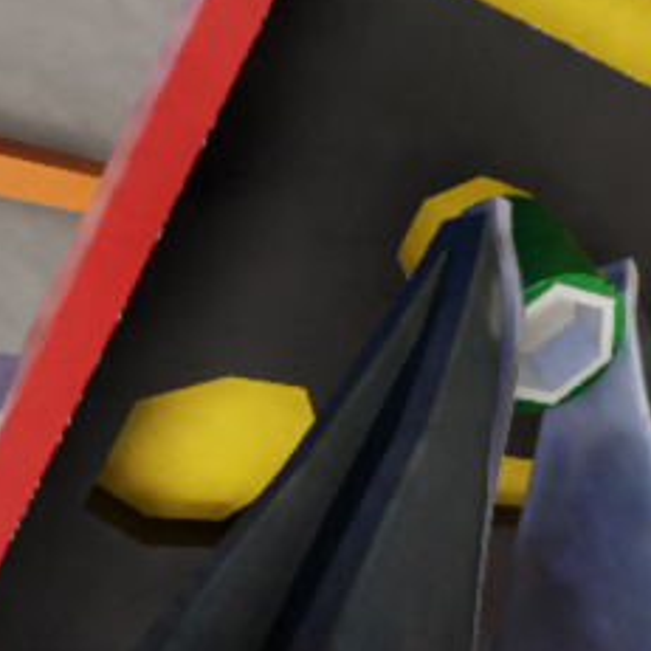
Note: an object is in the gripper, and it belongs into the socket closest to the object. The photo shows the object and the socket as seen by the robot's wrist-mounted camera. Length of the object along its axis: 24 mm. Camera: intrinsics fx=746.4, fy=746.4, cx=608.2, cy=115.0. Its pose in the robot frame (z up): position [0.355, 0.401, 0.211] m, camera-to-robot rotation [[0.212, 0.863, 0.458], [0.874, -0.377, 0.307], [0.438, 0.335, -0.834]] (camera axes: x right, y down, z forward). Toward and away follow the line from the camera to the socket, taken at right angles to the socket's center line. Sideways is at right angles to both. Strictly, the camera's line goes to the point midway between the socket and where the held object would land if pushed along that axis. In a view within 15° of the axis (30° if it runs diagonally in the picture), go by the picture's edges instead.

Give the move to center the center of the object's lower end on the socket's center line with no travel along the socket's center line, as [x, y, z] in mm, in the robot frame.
[1.9, -2.0, 0.0]
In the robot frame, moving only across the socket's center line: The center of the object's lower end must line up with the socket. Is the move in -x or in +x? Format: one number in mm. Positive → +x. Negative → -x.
1.9
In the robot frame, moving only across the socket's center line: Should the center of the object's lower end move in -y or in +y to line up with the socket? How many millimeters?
-y, 2.0 mm
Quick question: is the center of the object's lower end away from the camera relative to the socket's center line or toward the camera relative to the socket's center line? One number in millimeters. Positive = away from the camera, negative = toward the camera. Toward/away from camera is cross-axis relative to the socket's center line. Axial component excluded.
-1.6
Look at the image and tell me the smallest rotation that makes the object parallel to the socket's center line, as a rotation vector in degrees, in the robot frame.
[0, -2, 0]
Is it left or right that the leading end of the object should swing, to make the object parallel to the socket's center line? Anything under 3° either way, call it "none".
none
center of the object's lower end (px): (497, 255)
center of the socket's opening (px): (474, 246)
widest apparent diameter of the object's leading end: 139 px
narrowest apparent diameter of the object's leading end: 108 px
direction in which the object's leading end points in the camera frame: [-0.45, -0.36, 0.82]
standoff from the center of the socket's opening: 8.1 mm
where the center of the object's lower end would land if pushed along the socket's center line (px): (482, 232)
